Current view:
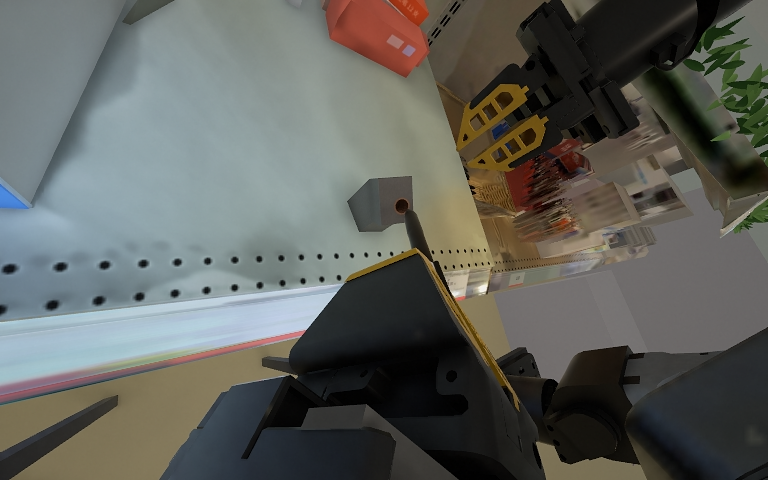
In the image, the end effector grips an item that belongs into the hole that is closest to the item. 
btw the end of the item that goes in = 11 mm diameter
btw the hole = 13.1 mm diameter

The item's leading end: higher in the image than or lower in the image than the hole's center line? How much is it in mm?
Lower, 2.4 mm
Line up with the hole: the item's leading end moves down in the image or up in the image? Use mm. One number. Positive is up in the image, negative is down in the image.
2.4
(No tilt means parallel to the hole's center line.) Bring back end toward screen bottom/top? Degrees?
Toward screen top, 17.2°
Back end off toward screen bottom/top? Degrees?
Toward screen bottom, 17.2°
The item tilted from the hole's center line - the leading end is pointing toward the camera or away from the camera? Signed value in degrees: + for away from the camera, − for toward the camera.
14.4
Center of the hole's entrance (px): (401,206)
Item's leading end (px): (408,210)
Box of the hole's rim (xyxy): [395, 199, 408, 213]
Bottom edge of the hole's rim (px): (400,213)
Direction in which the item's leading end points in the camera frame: [-0.02, -0.44, 0.90]
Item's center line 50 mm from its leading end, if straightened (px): (438,217)
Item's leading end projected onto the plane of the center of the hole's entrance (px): (400,208)
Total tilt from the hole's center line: 22.3°
